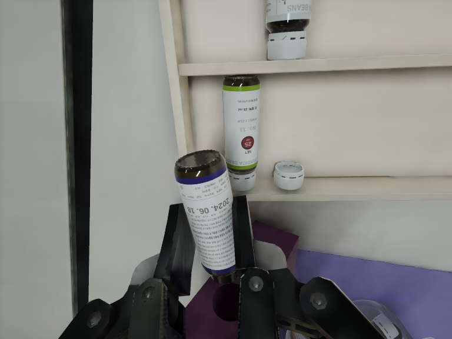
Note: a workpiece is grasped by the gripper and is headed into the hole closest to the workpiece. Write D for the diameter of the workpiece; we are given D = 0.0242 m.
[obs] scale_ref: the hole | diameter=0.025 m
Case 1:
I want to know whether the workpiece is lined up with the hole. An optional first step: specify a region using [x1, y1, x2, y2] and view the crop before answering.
[160, 59, 440, 339]
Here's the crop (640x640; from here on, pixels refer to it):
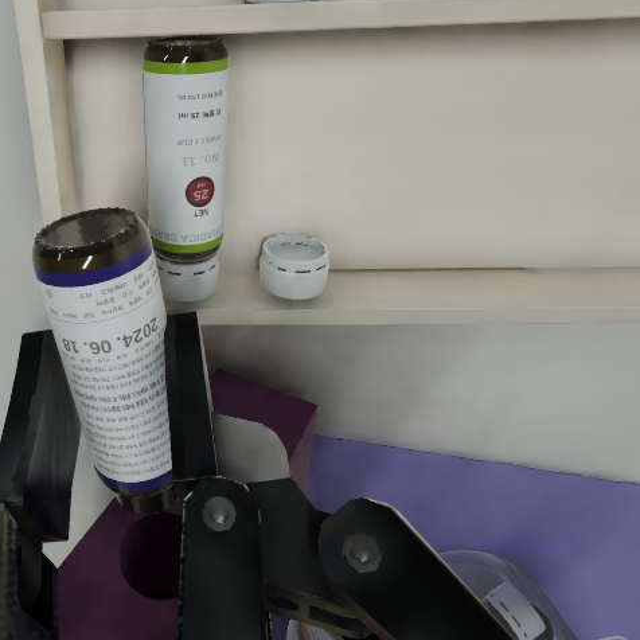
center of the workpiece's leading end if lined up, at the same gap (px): (159, 478)
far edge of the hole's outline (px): (160, 512)
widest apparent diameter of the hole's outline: 90 px
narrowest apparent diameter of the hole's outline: 87 px
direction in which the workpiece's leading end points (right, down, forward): [0.18, 0.89, 0.41]
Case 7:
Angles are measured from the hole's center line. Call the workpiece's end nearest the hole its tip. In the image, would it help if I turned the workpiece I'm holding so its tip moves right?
No
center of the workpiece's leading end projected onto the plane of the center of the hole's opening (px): (155, 557)
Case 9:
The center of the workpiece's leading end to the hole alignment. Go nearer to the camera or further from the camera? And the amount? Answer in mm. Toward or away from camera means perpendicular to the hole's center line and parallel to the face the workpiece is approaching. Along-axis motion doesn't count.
further, 1.0 mm
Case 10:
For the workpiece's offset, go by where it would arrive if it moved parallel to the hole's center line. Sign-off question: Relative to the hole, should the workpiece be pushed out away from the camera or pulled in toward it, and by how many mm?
Out away from the camera, 1.0 mm
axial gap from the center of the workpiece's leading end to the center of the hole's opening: 30.3 mm
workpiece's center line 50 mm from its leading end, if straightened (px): (140, 317)
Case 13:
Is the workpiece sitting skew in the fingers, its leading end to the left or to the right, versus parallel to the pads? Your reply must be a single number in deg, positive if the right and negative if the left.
0
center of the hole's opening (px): (163, 552)
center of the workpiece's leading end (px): (150, 482)
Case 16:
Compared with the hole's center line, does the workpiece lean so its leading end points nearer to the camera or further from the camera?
nearer
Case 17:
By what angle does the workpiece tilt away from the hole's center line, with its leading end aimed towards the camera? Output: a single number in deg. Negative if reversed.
4
